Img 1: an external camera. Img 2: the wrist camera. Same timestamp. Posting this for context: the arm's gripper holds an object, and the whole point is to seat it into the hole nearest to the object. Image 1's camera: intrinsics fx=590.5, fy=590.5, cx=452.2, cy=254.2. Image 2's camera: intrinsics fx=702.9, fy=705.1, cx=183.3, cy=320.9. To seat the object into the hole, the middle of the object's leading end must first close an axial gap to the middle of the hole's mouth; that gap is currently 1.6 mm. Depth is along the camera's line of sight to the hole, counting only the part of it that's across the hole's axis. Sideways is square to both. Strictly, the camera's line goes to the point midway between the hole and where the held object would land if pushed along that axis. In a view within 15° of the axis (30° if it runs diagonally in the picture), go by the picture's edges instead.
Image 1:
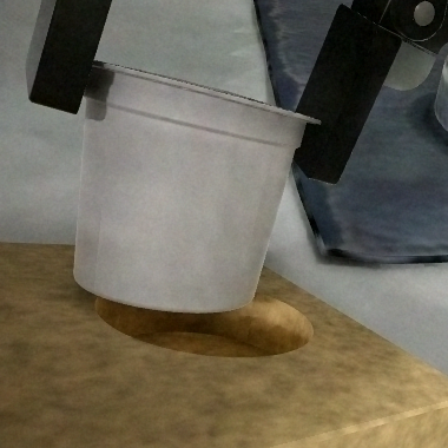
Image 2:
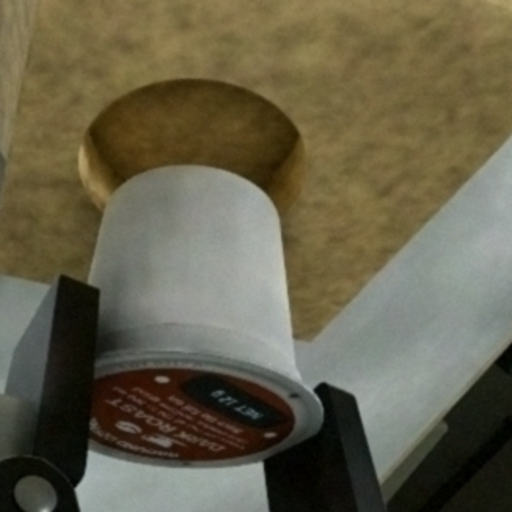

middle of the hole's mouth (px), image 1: (211, 313)
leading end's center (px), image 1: (168, 287)
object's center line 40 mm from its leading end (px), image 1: (200, 112)
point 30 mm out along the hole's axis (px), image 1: (239, 181)
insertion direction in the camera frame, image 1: [-0.27, 0.95, 0.18]
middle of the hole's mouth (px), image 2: (192, 173)
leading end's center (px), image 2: (191, 224)
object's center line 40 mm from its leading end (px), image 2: (181, 396)
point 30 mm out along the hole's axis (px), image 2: (189, 298)
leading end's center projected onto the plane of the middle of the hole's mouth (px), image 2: (191, 218)
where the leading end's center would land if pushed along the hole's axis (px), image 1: (167, 293)

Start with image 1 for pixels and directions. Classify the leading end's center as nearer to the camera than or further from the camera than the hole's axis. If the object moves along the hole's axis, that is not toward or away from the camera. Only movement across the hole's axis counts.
further

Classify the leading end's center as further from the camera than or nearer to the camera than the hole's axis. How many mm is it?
further, 8.6 mm

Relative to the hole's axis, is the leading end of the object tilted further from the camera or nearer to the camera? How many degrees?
nearer, 3°

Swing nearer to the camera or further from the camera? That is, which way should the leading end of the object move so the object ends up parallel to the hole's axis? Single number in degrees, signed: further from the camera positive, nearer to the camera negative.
3

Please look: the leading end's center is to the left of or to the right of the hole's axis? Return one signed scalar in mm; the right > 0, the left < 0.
-9.8

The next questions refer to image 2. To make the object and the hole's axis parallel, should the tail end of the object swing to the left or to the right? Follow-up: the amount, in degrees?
right, 1°
